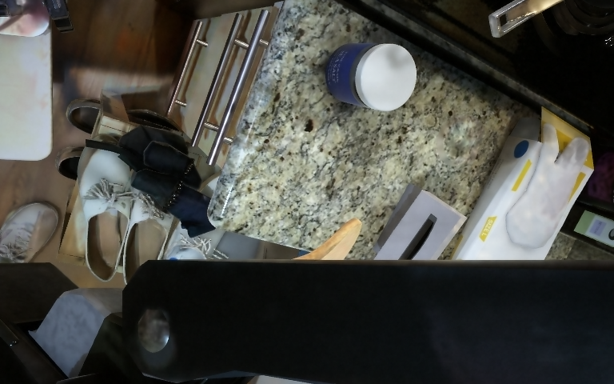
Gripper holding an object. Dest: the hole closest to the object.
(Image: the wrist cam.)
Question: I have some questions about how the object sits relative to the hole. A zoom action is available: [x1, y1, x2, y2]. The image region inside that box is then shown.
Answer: [240, 124, 500, 384]
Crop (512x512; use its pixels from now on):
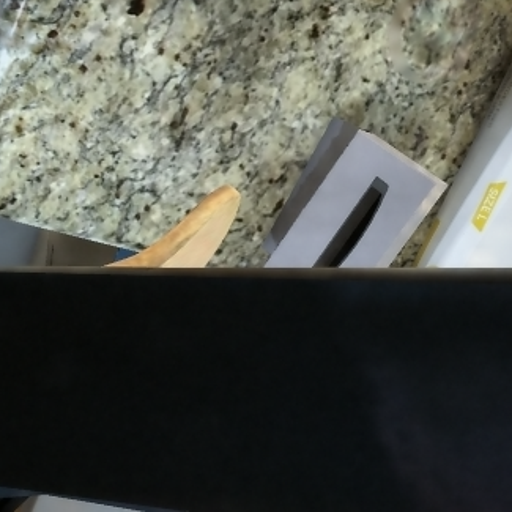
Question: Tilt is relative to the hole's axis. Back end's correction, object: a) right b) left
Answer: b
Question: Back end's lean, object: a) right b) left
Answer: a
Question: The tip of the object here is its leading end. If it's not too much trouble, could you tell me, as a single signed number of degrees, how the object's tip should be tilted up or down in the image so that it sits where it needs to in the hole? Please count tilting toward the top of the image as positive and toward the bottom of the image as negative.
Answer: -1.9°
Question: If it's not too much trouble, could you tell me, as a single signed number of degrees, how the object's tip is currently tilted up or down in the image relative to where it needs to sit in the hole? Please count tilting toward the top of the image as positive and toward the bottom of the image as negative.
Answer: +1.9°
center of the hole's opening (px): (347, 236)
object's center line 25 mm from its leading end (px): (193, 257)
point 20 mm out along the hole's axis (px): (338, 237)
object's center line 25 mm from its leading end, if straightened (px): (181, 254)
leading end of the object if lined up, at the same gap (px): (208, 249)
